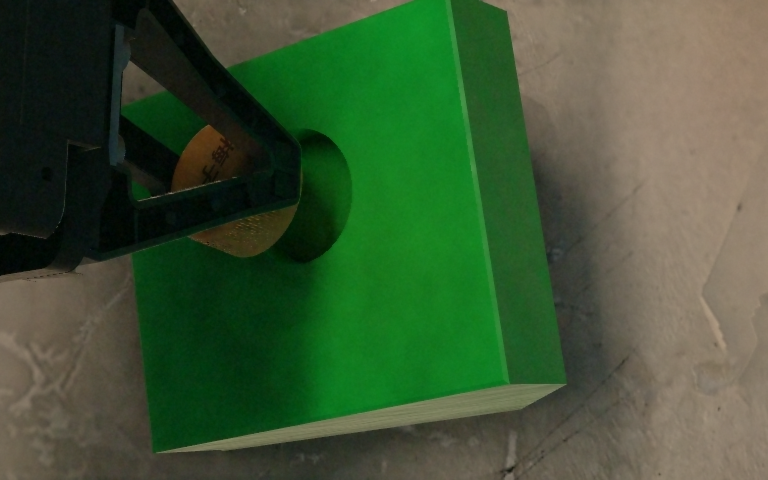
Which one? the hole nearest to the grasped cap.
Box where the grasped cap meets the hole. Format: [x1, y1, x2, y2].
[120, 90, 420, 390]
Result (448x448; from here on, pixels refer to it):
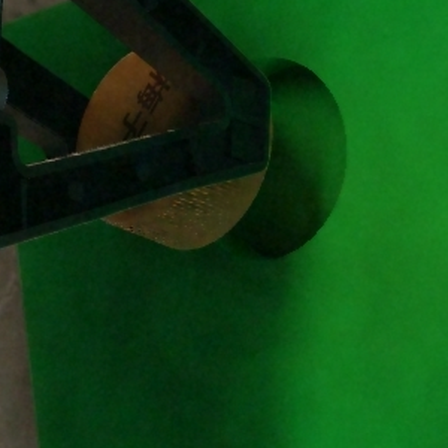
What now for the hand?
Tilt the grasped cap's tail end 10.2 deg toward the bottom of the picture and 10.5 deg to the near side, pivoting on its leading end. Shift the grasped cap 0.0015 m toward the top of the picture and 0.0074 m to the near side. Then slide it straight in.
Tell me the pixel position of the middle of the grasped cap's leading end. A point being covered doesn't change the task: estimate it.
(205, 158)
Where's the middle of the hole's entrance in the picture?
(263, 158)
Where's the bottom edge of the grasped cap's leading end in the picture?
(177, 249)
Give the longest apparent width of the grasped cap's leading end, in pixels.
189 px
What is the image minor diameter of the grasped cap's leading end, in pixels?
121 px
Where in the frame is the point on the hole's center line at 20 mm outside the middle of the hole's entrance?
(183, 145)
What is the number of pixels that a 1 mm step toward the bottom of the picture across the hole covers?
6.3
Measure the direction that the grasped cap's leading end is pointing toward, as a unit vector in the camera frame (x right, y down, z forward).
[0.66, 0.27, 0.70]
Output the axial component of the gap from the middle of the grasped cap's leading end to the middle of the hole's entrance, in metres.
0.0052 m
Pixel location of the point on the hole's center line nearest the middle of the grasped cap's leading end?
(243, 155)
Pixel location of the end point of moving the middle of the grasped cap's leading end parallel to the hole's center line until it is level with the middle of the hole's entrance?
(225, 162)
